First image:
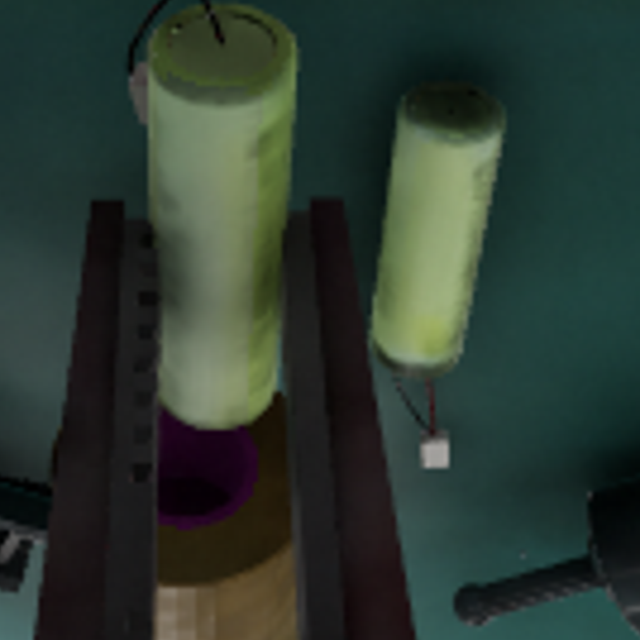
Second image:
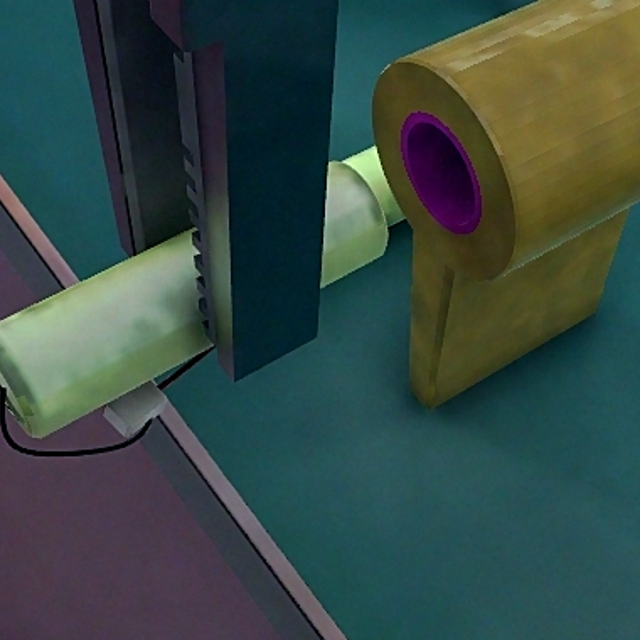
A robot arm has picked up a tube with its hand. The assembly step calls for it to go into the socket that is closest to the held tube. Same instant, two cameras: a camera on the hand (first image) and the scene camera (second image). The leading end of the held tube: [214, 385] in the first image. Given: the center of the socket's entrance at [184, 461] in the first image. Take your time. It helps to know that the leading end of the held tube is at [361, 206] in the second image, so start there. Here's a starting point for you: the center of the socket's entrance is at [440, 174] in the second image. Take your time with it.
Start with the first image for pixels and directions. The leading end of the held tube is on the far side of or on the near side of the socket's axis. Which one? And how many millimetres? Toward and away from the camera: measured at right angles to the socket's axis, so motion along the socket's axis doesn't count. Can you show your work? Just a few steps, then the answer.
The first image: leading end at [214, 385], socket at [184, 461]
The second image: leading end at [361, 206], socket at [440, 174]
Let g be the gap along the axis, d the offset away from the first image's camera, and s the offset to the right in the first image
s ≈ 3.4 mm
In the first image it looks 8.8 mm out along the axis: 0.56 g + 0.83 d - 0.01 s = 8.8
In the second image it looks 11.5 mm out along the axis: 0.88 g + 0.39 d + 0.27 s = 11.5
Solving: g = 10.4 mm, d = 3.6 mm
Answer: 3.6 mm to the far side
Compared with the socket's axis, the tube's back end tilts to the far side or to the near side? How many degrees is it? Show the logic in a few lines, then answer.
Leading end at [214, 385]
50 mm back along its center line: [221, 57]
If it were straight, that would be at [225, 66]
The difference has a component of 9.6 px to the far side
At about 6.78 px/mm, that's 9.6 / 6.78 = 1.4 mm
Its back end leans asin(1.4 / 50) = 2° that way, so its leading end points to the near side
Answer: 2° to the far side
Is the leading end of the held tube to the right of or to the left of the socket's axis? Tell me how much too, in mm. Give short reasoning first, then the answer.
Leading end at [214, 385], socket at [184, 461]
Gap along the axis ≈ 10.5 mm
Pushed straight in, it lands at [212, 437]
Its miss has a component of 27.8 px right
Scale that way ≈ 8.18 px/mm
Offset = 27.8 / 8.18 = 3.4 mm
Answer: 3.4 mm right
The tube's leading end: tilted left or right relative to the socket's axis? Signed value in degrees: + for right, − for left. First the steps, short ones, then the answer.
Leading end at [214, 385]
50 mm back along its center line: [221, 57]
If it were straight, that would be at [225, 66]
The difference has a component of 4.1 px left
At about 10.43 px/mm, that's 4.1 / 10.43 = 0.4 mm
Its back end leans asin(0.4 / 50) = 0° that way
Answer: 0
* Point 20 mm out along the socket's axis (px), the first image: [185, 359]
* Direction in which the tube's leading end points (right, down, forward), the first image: [0.03, 0.77, 0.63]
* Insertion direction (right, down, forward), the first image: [0.02, 0.75, 0.66]
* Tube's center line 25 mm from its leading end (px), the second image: [201, 287]
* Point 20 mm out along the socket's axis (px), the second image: [318, 233]
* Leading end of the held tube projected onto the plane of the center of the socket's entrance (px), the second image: [423, 176]
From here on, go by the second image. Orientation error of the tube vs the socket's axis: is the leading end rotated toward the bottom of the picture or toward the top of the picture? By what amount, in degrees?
1° up
